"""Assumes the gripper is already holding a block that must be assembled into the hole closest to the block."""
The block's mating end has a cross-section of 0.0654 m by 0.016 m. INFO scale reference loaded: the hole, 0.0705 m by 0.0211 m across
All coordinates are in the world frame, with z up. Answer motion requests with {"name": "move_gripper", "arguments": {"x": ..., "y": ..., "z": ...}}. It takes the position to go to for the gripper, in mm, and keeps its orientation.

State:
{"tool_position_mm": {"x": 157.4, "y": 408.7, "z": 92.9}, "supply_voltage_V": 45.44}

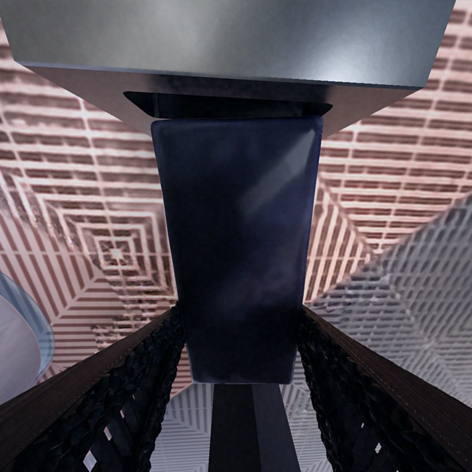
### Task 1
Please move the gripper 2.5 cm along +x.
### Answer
{"name": "move_gripper", "arguments": {"x": 182.4, "y": 408.7, "z": 92.9}}
